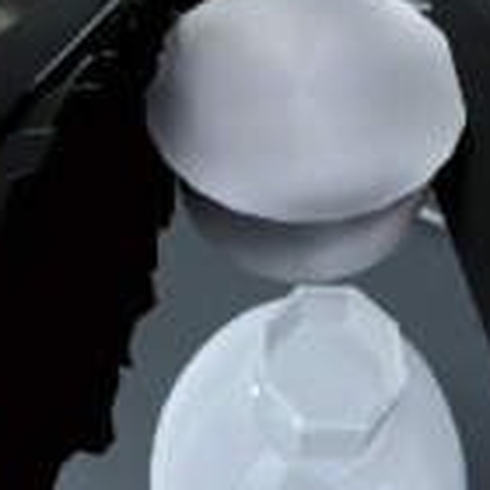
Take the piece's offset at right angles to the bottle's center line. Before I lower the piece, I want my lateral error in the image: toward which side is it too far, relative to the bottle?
The left.
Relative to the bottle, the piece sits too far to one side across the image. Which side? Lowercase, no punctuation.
left
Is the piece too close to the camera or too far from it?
Too far
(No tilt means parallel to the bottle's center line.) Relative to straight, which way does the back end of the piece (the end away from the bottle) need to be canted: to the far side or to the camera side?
Far side
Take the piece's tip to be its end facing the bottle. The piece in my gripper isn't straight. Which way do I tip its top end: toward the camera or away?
Away from the camera.
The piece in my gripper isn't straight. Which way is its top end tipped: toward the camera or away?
Toward the camera.
